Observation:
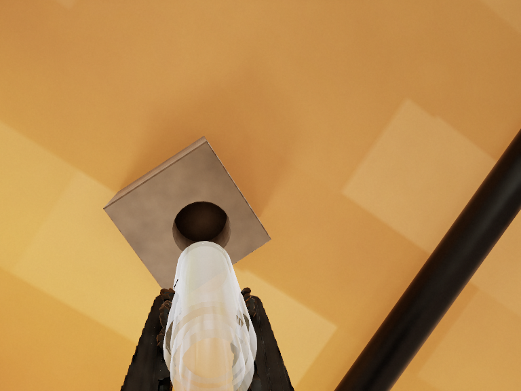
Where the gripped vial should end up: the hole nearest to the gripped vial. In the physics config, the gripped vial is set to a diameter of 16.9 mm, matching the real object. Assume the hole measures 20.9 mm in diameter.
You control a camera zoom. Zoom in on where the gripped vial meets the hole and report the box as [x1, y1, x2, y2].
[60, 111, 340, 391]
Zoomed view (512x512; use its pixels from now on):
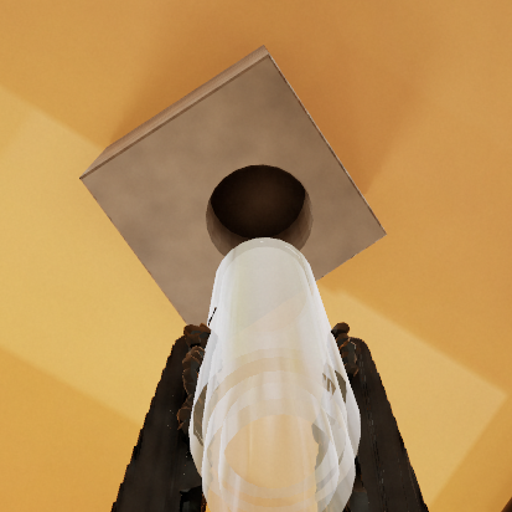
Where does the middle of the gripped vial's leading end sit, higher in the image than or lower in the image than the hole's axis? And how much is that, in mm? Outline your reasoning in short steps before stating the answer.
Leading end at (264, 285), hole at (259, 217)
Gap along the axis ≈ 24.5 mm
Pushed straight in, it lands at (261, 248)
Its miss has a component of 31.1 px toward the bottom of the picture
Scale that way ≈ 4.95 px/mm
Offset = 31.1 / 4.95 = 6.3 mm
Answer: Lower, 6.3 mm
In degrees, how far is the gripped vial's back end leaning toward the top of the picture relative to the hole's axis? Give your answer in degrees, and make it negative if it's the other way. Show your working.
Leading end at (264, 285)
50 mm back along its center line: (271, 375)
If it were straight, that would be at (275, 412)
The difference has a component of 35.9 px toward the top of the picture
At about 7.95 px/mm, that's 35.9 / 7.95 = 4.5 mm
Its back end leans asin(4.5 / 50) = 5° that way, so its leading end points toward the bottom of the picture
Answer: +5
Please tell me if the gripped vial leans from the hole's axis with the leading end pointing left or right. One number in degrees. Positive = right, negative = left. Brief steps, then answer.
Leading end at (264, 285)
50 mm back along its center line: (271, 375)
If it were straight, that would be at (275, 412)
The difference has a component of 2.8 px left
At about 8.45 px/mm, that's 2.8 / 8.45 = 0.3 mm
Its back end leans asin(0.3 / 50) = 0° that way
Answer: 0
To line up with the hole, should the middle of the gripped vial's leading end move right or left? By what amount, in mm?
Left, 0.1 mm
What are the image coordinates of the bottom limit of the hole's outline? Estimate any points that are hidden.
(260, 269)
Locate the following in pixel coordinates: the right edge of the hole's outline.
(313, 215)
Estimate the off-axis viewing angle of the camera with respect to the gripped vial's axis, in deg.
12°
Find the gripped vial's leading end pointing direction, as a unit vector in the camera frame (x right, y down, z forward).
[-0.13, -0.07, 0.99]
